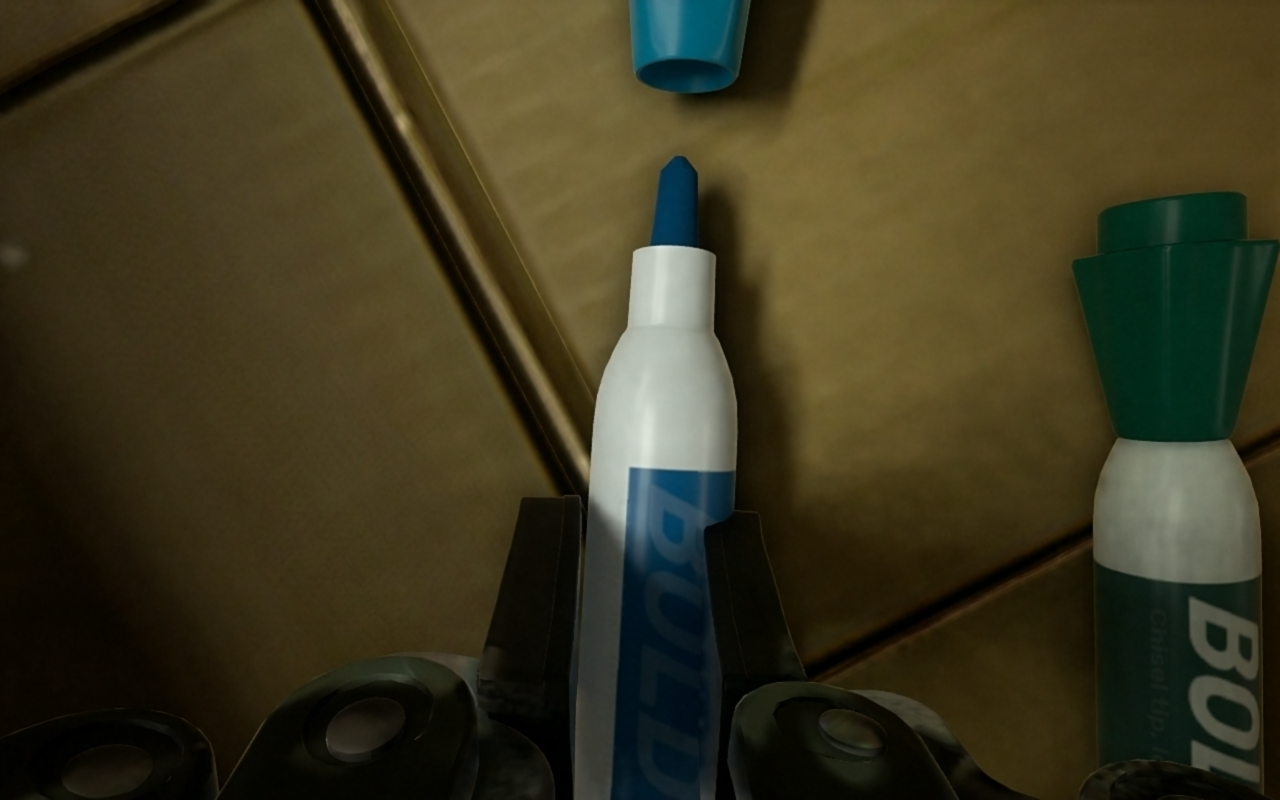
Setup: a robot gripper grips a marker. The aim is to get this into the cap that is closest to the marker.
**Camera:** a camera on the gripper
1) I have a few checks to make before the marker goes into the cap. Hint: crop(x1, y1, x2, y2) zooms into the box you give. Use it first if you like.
crop(450, 0, 870, 420)
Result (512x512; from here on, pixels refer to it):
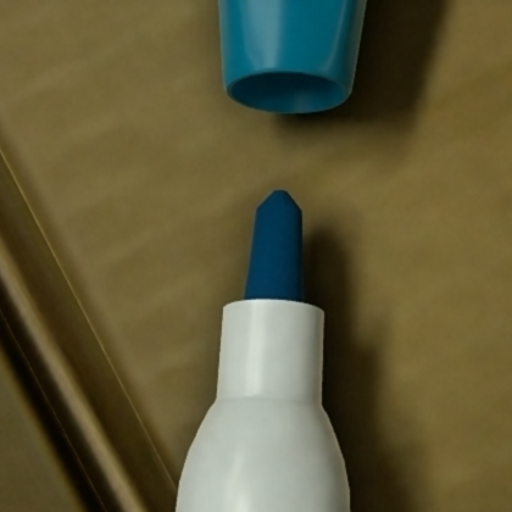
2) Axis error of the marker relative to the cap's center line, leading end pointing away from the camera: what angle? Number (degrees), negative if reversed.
+6
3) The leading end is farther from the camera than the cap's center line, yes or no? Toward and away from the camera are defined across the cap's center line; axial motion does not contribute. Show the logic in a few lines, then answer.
Leading end at (279, 192), cap at (287, 93)
Gap along the axis ≈ 8.9 mm
Pushed straight in, it lands at (284, 101)
Its miss has a component of 8.0 px farther from the camera
Scale that way ≈ 3.48 px/mm
Offset = 8.0 / 3.48 = 2.3 mm
So: yes
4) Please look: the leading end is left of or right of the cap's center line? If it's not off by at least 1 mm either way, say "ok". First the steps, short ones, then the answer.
Leading end at (279, 192), cap at (287, 93)
Gap along the axis ≈ 8.9 mm
Pushed straight in, it lands at (284, 101)
Its miss has a component of 2.5 px left
Scale that way ≈ 10.2 px/mm
Offset = 2.5 / 10.2 = 0.2 mm
So: ok
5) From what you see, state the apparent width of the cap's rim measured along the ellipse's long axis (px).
113 px
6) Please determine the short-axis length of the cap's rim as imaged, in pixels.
39 px
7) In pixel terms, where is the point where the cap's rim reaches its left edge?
(230, 91)
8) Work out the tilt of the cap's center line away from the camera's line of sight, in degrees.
71 deg
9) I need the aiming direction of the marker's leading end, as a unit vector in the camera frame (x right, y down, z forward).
[0.05, -1.00, 0.03]
